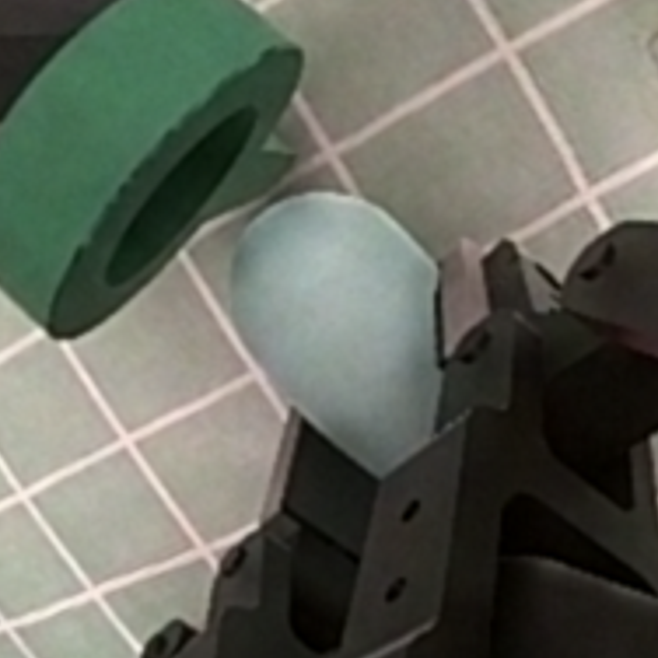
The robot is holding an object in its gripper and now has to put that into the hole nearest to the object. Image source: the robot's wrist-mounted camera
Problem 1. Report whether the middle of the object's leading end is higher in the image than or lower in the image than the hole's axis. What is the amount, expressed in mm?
6 mm higher
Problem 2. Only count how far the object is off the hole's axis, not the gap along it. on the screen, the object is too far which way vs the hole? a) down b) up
b
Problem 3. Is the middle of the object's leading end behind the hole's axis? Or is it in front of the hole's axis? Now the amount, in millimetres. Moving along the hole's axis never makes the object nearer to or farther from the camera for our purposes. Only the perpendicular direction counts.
Can't tell exactly from this view: probably between 1 mm in front and 11 mm behind. I'd look again from closer, or from another side.
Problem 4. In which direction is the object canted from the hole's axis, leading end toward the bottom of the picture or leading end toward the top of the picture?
Up
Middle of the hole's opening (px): [182, 198]
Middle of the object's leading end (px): [259, 217]
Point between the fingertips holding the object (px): [420, 375]
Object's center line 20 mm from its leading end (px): [340, 310]
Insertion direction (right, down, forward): [-0.77, -0.64, -0.01]
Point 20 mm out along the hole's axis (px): [277, 279]
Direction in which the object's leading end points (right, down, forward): [-0.67, -0.74, 0.09]
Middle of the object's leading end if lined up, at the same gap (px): [234, 242]
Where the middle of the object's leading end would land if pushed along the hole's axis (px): [209, 174]
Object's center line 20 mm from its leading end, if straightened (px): [354, 296]
